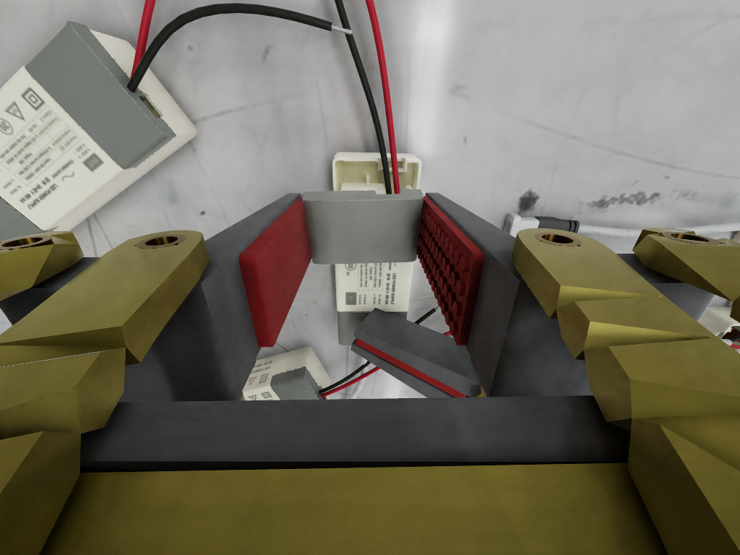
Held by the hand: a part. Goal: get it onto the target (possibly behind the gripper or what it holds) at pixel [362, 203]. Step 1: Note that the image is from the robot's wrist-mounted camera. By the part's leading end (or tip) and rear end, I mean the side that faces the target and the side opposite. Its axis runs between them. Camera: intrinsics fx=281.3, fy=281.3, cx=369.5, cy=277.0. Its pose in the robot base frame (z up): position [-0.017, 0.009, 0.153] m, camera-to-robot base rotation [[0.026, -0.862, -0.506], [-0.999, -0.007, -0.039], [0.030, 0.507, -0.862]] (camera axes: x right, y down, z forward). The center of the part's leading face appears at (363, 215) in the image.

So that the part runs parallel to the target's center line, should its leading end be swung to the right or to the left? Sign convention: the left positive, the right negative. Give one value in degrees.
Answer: 0
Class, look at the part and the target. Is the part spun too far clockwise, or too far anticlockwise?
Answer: anticlockwise
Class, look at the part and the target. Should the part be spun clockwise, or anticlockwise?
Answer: clockwise
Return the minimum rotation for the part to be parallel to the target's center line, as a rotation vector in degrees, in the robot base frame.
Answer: [0, 8, 0]
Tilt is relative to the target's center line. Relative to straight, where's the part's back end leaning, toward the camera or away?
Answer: It's leaning away from the camera.
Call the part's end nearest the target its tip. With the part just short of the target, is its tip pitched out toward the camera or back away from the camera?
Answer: Out toward the camera
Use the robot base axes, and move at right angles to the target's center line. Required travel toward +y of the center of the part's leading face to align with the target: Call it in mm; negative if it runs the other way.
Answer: 0.1
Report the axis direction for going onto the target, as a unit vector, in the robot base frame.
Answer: [0.00, 0.00, -1.00]
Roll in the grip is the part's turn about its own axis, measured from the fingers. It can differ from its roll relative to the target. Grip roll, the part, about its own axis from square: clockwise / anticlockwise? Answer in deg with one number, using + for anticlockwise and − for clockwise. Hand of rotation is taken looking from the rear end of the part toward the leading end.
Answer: 1
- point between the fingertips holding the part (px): (363, 225)
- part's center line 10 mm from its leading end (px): (363, 227)
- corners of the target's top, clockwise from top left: (340, 188), (385, 189), (384, 218), (340, 217)
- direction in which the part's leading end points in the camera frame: [-0.03, -0.62, 0.79]
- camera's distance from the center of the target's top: 13.2 cm
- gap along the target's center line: 18.2 mm
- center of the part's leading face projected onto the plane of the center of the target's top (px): (363, 202)
